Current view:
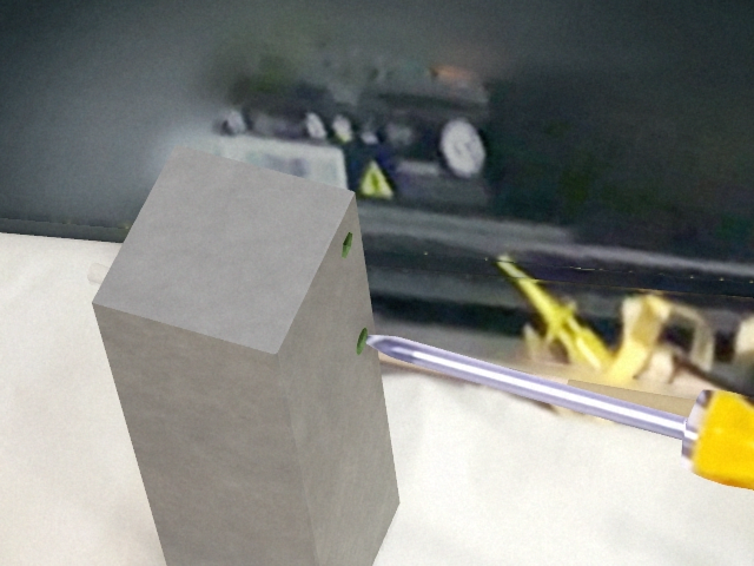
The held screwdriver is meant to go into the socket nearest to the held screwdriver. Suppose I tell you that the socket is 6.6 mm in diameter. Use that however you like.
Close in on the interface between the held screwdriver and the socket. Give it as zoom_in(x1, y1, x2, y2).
zoom_in(340, 280, 480, 420)
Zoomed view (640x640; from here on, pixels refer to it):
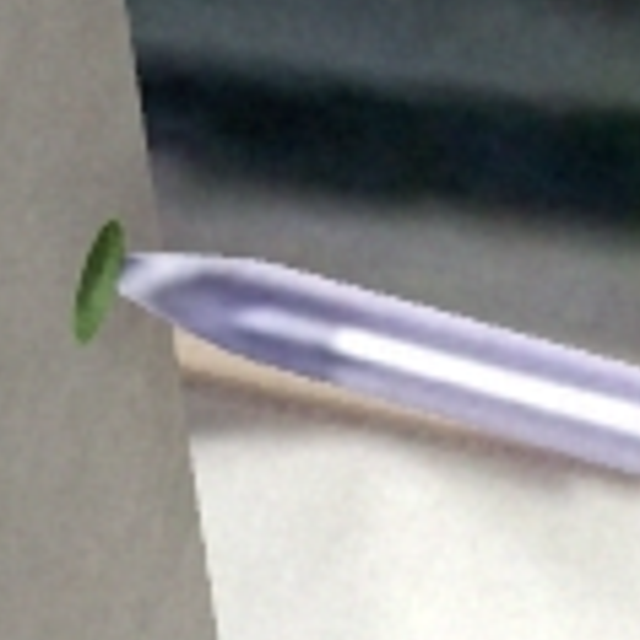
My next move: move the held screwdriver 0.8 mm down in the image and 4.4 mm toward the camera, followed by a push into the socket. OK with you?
Yes. It's already straight, so go ahead.
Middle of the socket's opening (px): [98, 281]
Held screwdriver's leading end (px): [126, 273]
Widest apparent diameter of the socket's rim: 126 px
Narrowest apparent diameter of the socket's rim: 35 px
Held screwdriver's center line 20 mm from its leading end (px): [482, 375]
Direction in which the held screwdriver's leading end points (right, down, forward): [-0.92, -0.26, 0.28]
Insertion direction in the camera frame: [-0.93, -0.25, 0.27]
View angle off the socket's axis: 74 degrees
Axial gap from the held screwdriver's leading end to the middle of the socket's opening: 0.1 mm
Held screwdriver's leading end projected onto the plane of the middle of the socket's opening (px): [124, 273]
